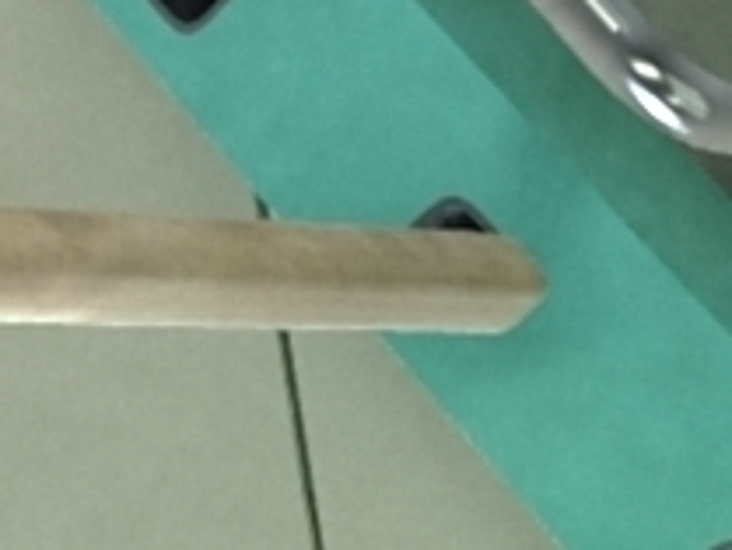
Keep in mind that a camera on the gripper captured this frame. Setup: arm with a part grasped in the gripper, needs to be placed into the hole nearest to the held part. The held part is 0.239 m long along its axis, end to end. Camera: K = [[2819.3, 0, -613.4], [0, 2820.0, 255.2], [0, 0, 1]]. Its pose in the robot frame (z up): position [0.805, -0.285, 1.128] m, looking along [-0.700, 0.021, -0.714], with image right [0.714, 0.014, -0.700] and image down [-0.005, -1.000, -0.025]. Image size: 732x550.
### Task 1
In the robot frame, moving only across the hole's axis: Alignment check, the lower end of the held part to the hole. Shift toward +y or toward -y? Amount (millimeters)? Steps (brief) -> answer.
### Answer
Move toward the bottom of the picture ≈ -1.9 mm, along [-0.05, -1.00, 0.00]
Move further from the camera ≈ 8.5 mm, along [-1.00, 0.05, 0.00]
y: -1.9 × -1.0 + 8.5 × 0.05 = 2.3 mm
Answer: +y, 2.3 mm
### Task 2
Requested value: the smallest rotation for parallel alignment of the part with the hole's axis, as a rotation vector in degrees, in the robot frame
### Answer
[0, 2, 0]
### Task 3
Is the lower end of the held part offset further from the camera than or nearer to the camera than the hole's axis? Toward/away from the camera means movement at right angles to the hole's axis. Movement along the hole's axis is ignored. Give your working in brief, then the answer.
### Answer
Leading end at (504, 283), hole at (449, 262)
Gap along the axis ≈ 5.8 mm
Pushed straight in, it lands at (526, 284)
Its miss has a component of 78.0 px nearer to the camera
Scale that way ≈ 9.19 px/mm
Offset = 78.0 / 9.19 = 8.5 mm
Answer: nearer
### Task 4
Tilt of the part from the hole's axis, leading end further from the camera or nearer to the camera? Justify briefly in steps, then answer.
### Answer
If it were straight, the part would be seen about 23° from end-on
It's seen about 25° from end-on
Its back end leans 25 - 23 = 2° further from the camera, so its leading end points nearer to the camera
Answer: nearer
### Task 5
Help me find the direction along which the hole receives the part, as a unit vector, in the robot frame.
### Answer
[0.00, 0.00, -1.00]
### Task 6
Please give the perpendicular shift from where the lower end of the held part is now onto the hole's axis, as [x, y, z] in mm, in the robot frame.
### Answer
[-8.4, 2.4, 0.0]
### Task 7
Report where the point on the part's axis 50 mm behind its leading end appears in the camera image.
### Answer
(257, 275)
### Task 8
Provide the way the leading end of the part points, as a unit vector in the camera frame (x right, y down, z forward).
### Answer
[0.73, 0.02, 0.68]
